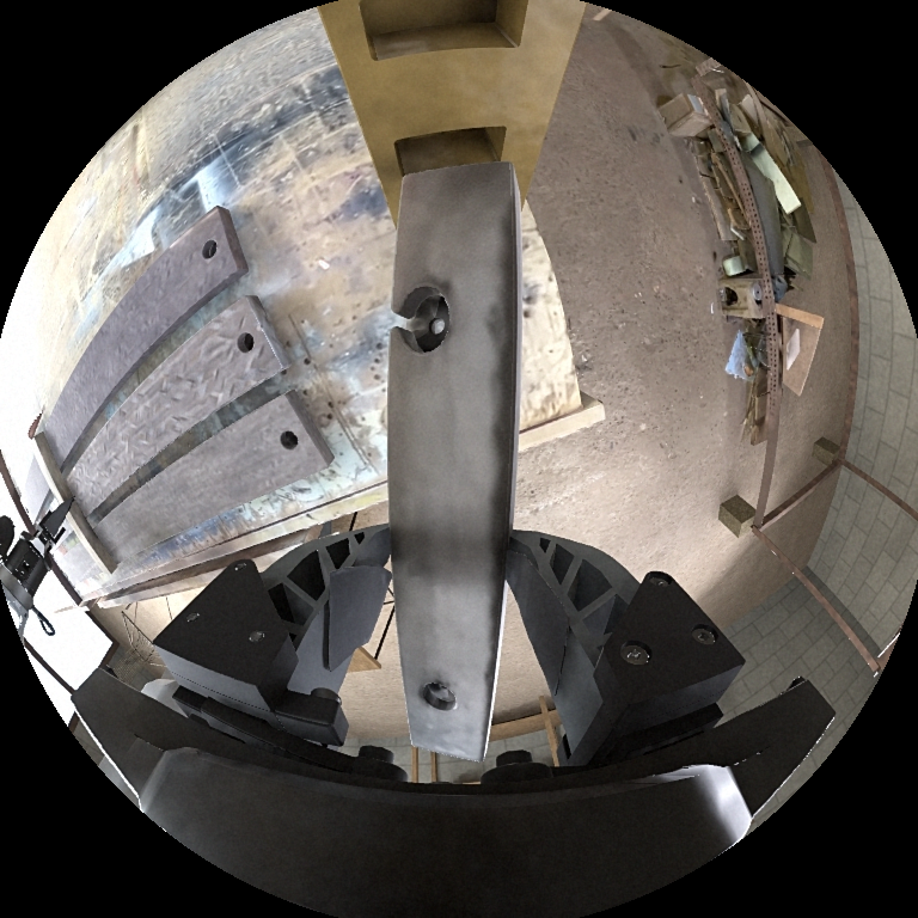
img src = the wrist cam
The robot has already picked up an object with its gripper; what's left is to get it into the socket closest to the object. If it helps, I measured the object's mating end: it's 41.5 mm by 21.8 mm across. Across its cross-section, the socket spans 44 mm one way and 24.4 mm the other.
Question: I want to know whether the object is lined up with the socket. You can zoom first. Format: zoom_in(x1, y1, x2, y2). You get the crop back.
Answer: zoom_in(200, 30, 740, 570)
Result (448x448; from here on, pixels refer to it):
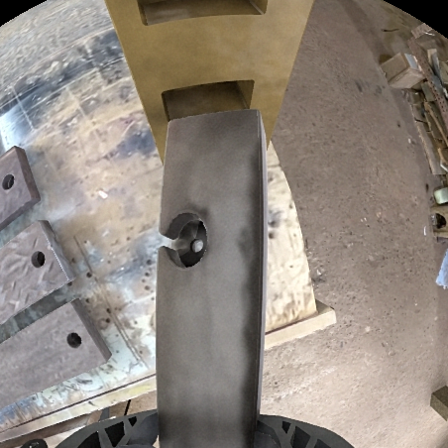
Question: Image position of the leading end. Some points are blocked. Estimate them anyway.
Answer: x=217, y=124
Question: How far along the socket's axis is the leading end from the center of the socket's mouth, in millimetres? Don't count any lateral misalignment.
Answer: 19 mm
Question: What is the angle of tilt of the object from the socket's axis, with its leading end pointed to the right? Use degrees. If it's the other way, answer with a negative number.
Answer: 14
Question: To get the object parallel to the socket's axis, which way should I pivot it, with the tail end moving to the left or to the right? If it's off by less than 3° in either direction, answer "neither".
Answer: right
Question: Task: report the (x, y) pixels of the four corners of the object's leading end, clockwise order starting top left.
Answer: x=167, y=119, x=256, y=105, x=263, y=132, x=185, y=142
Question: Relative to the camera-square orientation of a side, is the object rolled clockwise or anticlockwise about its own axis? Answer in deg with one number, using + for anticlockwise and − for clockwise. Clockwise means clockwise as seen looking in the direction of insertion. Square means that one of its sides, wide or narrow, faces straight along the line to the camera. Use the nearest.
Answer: 17
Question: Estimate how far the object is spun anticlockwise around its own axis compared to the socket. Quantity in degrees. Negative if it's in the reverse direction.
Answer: 17
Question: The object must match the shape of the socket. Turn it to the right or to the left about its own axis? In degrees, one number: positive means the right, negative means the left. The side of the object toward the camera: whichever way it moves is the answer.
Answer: 17
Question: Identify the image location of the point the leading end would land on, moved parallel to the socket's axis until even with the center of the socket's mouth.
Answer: x=208, y=99
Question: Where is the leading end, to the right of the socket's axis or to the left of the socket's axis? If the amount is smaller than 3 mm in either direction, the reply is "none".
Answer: none
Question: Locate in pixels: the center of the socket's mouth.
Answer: x=208, y=100
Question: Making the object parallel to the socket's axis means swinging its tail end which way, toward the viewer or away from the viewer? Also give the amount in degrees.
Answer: toward, 1°
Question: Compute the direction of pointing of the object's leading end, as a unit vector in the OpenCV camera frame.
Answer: [0.02, -0.98, -0.18]
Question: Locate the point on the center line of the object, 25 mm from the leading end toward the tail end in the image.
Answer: x=216, y=166
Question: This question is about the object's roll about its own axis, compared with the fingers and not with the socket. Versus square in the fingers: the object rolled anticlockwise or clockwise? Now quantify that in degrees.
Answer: anticlockwise, 16°
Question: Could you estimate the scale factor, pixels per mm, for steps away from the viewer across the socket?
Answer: 1.3
